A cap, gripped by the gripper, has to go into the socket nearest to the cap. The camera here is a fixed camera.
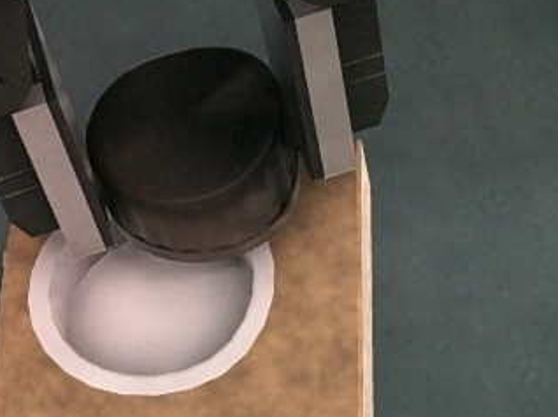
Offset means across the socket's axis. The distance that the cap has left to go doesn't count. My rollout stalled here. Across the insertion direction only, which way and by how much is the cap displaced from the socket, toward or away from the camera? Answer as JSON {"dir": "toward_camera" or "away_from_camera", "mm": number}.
{"dir": "away_from_camera", "mm": 11.5}
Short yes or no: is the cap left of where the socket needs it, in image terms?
No
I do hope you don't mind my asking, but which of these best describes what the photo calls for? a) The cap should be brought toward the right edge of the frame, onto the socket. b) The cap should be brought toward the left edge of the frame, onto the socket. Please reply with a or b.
b
